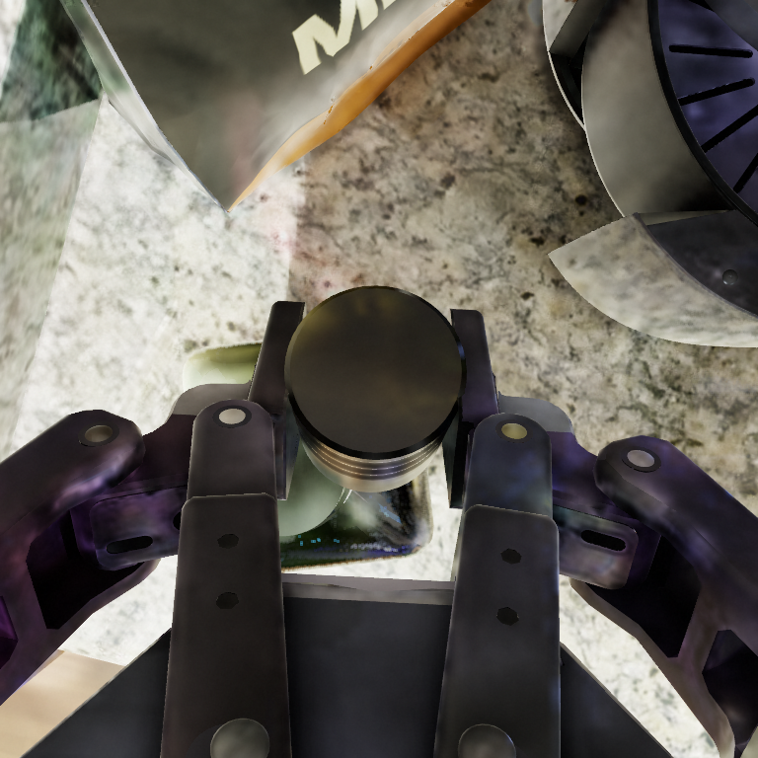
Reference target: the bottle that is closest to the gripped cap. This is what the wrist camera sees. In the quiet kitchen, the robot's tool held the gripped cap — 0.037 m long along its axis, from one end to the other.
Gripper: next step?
Swing the gripped cap's rear end 15° toward the bottom of the picture, pivoting on its leading end. Move the gripped cap 19 mm to the left and 12 mm toward the bottom of the picture. Then slide it straight on.
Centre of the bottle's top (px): [282, 473]
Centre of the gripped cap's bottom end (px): [371, 420]
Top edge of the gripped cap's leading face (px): [370, 351]
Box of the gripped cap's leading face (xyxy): [299, 352, 442, 491]
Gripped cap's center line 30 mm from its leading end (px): [375, 380]
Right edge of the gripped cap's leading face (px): [443, 420]
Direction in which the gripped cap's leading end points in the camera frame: [-0.03, 0.29, 0.96]
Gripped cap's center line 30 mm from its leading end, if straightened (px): [370, 425]
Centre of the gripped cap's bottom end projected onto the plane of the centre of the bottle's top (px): [371, 419]
